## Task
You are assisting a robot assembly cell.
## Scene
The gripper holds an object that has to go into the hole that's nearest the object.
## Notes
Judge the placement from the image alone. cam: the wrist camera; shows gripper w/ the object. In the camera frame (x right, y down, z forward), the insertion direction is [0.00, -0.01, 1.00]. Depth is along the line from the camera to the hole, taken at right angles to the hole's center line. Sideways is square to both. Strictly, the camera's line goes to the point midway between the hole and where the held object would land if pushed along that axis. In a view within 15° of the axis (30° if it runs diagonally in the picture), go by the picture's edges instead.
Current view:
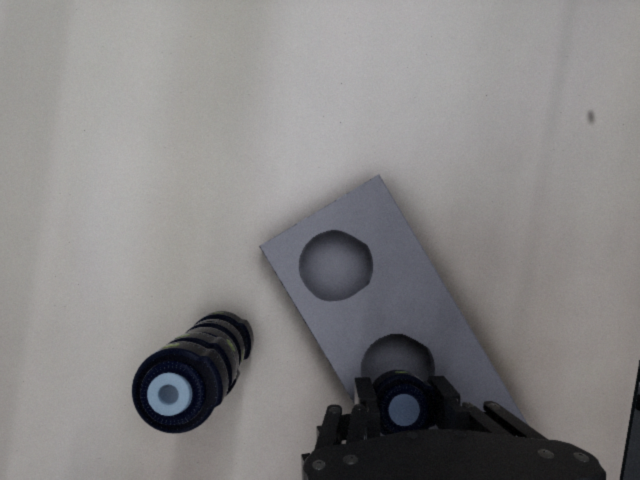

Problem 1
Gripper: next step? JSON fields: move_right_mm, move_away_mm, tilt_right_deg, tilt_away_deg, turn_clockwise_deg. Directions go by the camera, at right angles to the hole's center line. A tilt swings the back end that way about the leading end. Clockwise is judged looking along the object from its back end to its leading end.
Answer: {"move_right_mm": 6.3, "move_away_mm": -11.1, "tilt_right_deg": -3, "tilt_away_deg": 4, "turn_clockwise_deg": 0}
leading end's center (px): [400, 400]
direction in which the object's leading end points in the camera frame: [-0.02, 0.07, 1.00]
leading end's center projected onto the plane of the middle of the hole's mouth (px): [397, 395]
